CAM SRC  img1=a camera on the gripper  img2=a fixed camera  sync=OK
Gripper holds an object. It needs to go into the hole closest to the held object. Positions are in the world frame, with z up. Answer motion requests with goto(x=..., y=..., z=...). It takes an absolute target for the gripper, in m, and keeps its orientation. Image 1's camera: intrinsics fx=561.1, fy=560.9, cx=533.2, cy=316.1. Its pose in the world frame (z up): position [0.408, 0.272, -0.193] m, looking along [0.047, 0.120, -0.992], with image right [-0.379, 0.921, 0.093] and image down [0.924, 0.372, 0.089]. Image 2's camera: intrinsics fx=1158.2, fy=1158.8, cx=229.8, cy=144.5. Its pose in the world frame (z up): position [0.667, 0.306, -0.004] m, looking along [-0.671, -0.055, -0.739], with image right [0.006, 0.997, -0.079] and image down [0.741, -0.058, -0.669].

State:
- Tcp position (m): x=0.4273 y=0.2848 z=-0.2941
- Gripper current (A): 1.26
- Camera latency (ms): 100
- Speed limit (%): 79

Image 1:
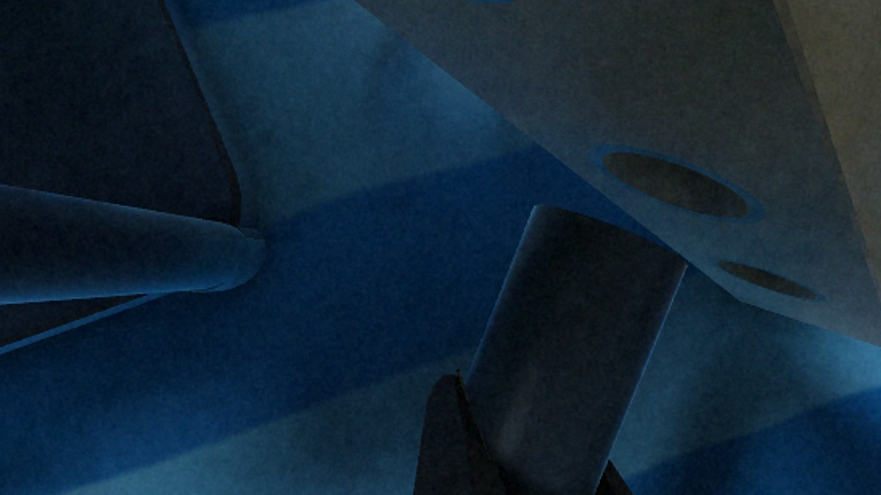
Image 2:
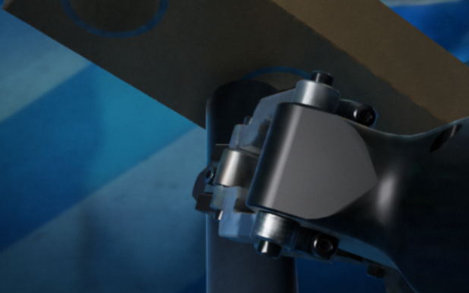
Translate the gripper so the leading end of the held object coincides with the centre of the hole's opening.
goto(x=0.4119, y=0.2952, z=-0.3078)
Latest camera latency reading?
100 ms
